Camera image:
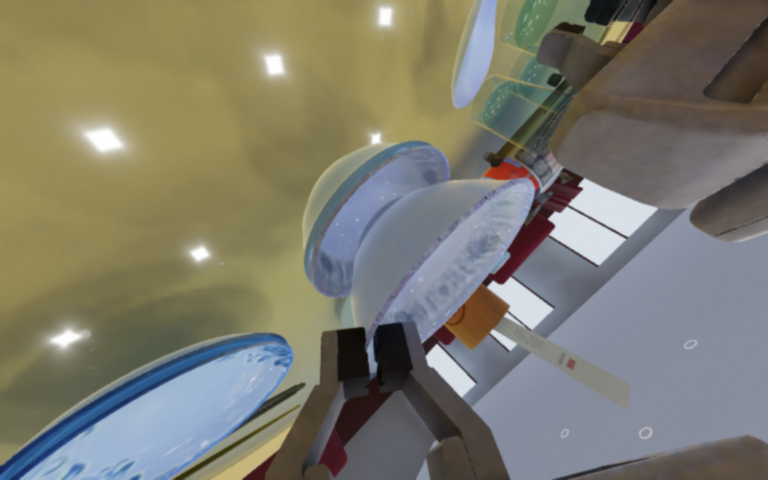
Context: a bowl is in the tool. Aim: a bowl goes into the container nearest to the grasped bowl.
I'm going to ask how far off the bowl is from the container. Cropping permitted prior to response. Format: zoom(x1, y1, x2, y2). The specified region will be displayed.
zoom(160, 0, 530, 370)
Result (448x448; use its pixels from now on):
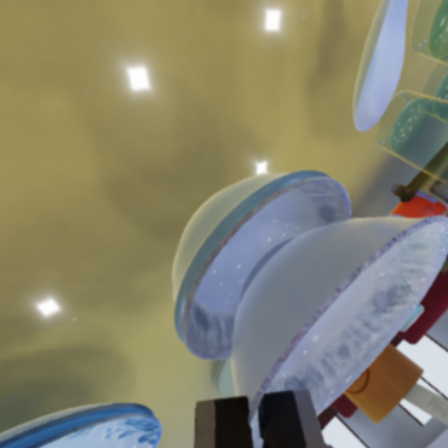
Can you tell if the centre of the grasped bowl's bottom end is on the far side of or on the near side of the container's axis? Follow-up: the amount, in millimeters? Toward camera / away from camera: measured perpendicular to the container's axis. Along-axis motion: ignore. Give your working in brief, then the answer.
Leading end at (280,281), container at (279,281)
Gap along the axis ≈ 5.9 mm
Pushed straight in, it lands at (272,274)
Its miss has a component of 9.4 px to the near side
Scale that way ≈ 0.84 px/mm
Offset = 9.4 / 0.84 = 11.2 mm
Final answer: Near side, 11.2 mm
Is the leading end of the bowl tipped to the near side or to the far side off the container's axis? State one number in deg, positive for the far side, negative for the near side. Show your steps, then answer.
If it were straight, the bowl would be seen about 65° from end-on
It's seen about 59° from end-on
Its rear end leans 65 - 59 = 6° to the near side, so its leading end points to the far side
Final answer: +6
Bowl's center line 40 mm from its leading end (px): (342,335)
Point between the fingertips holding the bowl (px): (252,400)
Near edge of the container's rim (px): (230,239)
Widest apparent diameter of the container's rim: 216 px
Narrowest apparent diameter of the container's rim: 95 px
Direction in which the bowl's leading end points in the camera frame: [-0.63, -0.58, 0.51]
